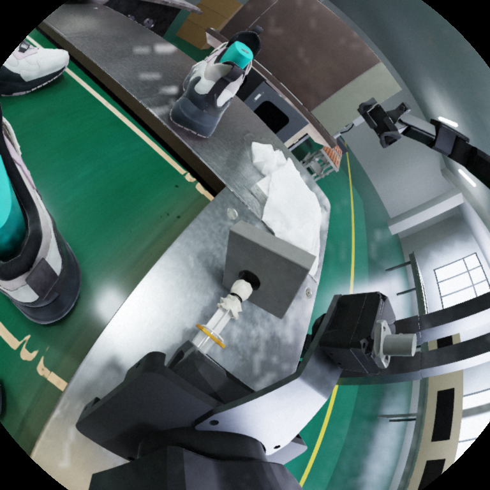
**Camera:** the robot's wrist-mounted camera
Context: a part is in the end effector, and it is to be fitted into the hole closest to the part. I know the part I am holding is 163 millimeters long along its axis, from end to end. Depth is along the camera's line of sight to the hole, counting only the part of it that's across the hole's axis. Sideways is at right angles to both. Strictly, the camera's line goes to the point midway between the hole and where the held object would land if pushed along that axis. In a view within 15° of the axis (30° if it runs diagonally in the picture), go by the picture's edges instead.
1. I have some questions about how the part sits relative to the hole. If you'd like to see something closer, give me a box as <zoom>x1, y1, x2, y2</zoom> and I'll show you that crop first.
<zoom>190, 250, 290, 350</zoom>
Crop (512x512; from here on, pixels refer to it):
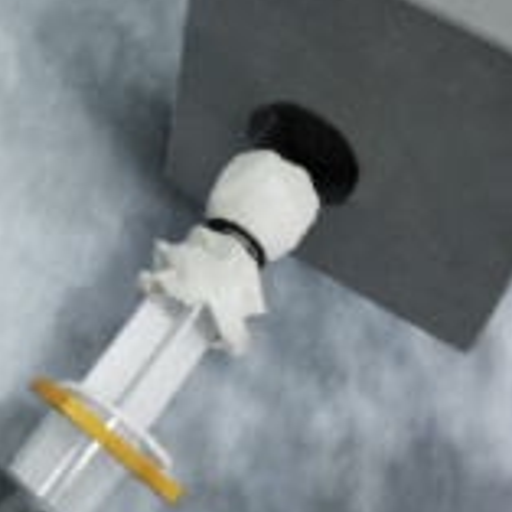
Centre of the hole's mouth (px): (302, 155)
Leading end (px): (288, 171)
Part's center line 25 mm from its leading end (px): (218, 269)
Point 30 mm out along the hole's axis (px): (216, 259)
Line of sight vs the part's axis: 61°
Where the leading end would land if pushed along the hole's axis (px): (296, 162)
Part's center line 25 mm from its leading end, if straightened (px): (217, 258)
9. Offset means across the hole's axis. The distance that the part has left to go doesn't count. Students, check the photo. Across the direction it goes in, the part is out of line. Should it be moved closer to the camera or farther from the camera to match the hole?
Closer
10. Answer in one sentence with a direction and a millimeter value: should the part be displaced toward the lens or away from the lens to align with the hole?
It should be displaced 2.8 mm toward the lens.
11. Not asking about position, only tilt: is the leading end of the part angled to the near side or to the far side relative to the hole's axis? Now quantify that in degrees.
Near side, 8°
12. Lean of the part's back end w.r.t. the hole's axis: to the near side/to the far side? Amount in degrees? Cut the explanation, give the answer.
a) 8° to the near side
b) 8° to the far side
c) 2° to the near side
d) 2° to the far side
b
